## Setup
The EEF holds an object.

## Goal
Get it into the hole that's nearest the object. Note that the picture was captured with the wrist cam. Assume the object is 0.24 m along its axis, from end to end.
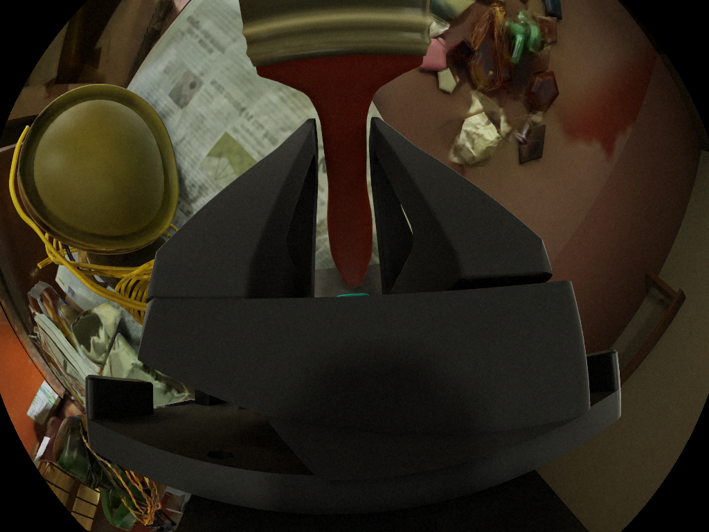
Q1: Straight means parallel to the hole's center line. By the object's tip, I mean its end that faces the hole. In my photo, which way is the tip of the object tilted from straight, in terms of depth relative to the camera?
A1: Away from the camera
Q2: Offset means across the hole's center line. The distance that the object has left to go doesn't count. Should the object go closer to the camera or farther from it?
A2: Closer
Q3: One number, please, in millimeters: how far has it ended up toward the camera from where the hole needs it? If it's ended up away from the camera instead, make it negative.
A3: -11 mm
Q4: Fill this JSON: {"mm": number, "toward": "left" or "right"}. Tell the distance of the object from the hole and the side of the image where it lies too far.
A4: {"mm": 2, "toward": "right"}
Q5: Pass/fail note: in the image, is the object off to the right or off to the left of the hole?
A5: Off to the right
